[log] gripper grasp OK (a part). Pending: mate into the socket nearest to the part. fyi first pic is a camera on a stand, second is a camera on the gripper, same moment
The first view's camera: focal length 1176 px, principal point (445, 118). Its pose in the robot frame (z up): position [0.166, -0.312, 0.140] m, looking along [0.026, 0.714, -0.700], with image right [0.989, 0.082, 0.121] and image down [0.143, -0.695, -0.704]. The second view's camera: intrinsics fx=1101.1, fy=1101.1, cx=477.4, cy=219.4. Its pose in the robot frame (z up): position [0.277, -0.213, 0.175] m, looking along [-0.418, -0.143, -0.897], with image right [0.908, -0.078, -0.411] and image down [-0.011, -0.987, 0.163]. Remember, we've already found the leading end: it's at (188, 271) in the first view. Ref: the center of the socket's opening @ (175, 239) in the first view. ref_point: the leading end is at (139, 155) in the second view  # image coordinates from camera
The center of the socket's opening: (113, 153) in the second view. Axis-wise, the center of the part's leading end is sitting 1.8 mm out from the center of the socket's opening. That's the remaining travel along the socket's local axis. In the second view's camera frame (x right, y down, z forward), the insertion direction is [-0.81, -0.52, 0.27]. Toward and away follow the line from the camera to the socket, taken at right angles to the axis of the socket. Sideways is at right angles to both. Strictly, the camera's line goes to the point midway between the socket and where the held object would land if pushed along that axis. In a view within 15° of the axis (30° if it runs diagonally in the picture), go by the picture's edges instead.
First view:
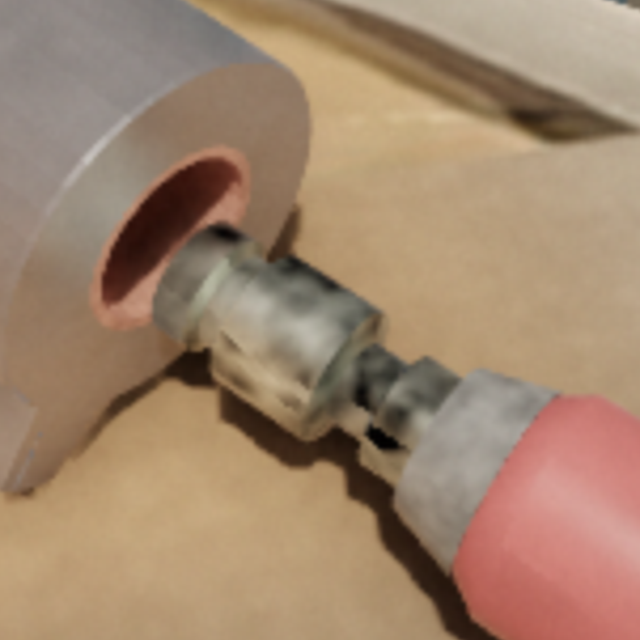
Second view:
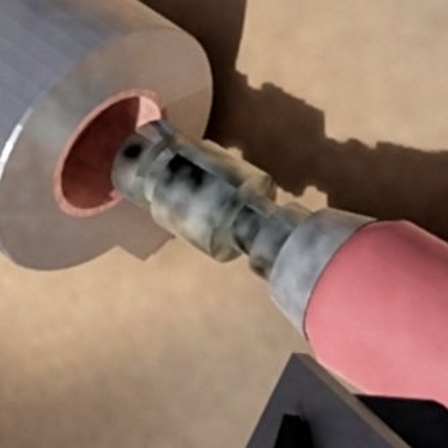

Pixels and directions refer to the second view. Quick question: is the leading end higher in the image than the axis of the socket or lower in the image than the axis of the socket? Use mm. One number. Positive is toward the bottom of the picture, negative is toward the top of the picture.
-2.4

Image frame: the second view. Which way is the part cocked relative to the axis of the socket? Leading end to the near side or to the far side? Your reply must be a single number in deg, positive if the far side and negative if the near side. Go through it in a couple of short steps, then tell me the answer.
If it were straight, the part would be seen about 58° from end-on
It's seen about 56° from end-on
Its rear end leans 58 - 56 = 2° to the near side, so its leading end points to the far side
=> +2

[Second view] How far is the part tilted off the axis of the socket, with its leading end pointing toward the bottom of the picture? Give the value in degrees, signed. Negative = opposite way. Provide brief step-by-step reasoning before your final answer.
Leading end at (139, 155)
50 mm back along its center line: (367, 293)
If it were straight, that would be at (360, 310)
The difference has a component of 17.7 px toward the top of the picture
At about 6.18 px/mm, that's 17.7 / 6.18 = 2.9 mm
Its rear end leans asin(2.9 / 50) = 3° that way, so its leading end points toward the bottom of the picture
=> +3

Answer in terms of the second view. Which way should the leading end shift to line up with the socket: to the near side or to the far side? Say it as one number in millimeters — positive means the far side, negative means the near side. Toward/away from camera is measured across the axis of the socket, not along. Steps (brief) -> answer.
The second view: leading end at (139, 155), socket at (113, 153)
The first view: leading end at (188, 271), socket at (175, 239)
Let g be the gap along the axis, d the offset away from the second view's camera, and s the offset downward in the second view
s ≈ -2.4 mm
In the second view it looks 3.7 mm out along the axis: 0.84 g + 0.54 d = 3.7
In the first view it looks 2.1 mm across the axis (down is positive): 0.84 d + 0.54 s = 2.1
Solving: g = 1.8 mm, d = 4.0 mm
=> -4.0

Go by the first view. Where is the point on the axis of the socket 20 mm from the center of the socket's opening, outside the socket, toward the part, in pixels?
(300, 333)

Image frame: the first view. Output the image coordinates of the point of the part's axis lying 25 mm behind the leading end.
(353, 381)

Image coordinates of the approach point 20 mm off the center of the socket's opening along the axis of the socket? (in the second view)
(198, 214)

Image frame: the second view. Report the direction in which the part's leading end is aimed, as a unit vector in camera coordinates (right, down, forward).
[-0.83, -0.47, 0.30]

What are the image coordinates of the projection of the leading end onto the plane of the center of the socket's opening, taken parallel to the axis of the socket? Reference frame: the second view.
(132, 150)

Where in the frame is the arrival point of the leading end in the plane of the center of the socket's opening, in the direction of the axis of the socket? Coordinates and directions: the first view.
(178, 263)

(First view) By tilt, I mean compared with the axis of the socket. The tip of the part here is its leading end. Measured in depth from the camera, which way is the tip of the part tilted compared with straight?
Toward the camera

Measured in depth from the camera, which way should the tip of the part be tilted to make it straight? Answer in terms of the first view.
Away from the camera

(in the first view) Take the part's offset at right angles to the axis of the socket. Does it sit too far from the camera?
Yes.

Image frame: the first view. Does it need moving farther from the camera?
No.
